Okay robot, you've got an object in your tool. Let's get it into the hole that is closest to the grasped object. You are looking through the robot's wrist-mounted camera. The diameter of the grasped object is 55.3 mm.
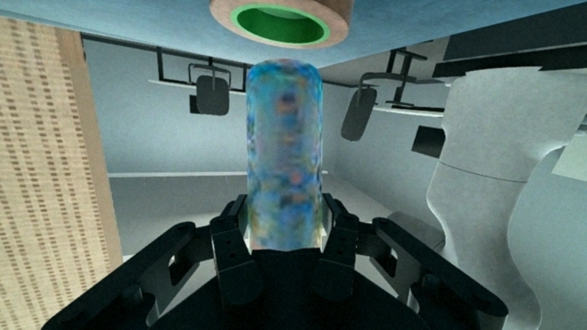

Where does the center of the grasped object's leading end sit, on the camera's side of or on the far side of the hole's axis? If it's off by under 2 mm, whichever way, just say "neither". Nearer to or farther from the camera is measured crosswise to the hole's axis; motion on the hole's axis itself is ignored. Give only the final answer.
Camera's side

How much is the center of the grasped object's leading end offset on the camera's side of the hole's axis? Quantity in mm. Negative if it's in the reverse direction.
+6.2

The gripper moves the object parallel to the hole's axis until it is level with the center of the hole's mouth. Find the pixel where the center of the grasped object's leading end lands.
(289, 27)

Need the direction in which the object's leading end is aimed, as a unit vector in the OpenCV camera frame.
[0.00, -1.00, -0.05]

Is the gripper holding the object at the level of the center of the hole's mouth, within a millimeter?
No

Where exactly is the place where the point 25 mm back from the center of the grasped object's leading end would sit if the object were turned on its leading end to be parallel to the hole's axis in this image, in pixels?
(280, 110)

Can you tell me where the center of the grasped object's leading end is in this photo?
(284, 75)

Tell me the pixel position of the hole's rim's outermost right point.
(323, 36)

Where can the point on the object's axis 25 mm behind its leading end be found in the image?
(284, 109)

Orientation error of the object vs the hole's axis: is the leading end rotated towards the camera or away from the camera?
Away

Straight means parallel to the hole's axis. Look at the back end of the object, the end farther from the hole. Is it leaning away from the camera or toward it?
Toward it

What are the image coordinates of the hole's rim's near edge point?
(282, 9)

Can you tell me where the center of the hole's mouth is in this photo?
(281, 29)

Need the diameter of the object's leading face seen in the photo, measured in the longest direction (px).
71

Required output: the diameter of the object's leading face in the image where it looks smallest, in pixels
30

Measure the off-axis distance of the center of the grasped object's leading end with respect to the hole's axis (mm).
8.1
